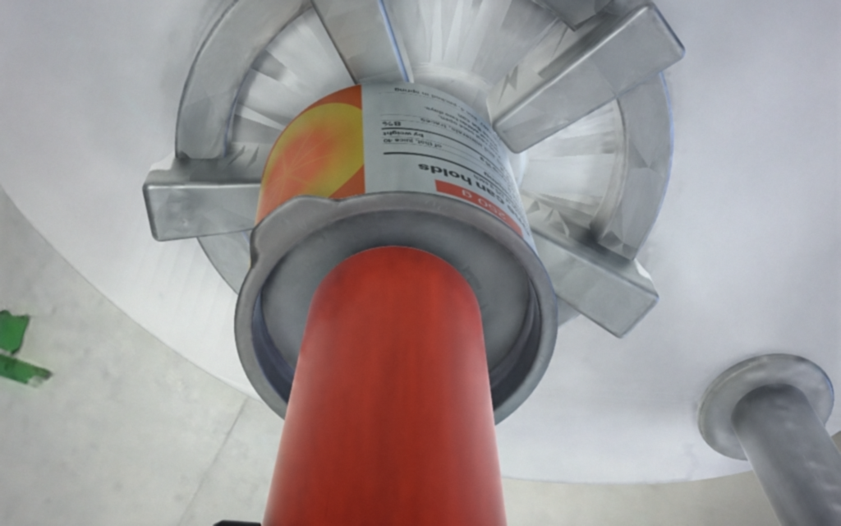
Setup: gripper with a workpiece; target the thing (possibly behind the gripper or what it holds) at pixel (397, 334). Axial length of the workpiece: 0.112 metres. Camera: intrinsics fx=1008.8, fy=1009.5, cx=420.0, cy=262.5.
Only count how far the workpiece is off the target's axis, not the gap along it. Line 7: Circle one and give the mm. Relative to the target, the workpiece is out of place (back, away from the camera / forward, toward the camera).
Forward, toward the camera, 5.4 mm

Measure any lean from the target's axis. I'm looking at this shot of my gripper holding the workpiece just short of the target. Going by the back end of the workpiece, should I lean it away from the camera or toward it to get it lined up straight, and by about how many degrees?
Away from the camera, 7°

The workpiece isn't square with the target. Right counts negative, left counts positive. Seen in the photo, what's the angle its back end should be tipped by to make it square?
-2°

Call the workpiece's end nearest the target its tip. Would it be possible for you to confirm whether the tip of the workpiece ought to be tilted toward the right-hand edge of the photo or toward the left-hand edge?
It ought to be tilted toward the left-hand edge.
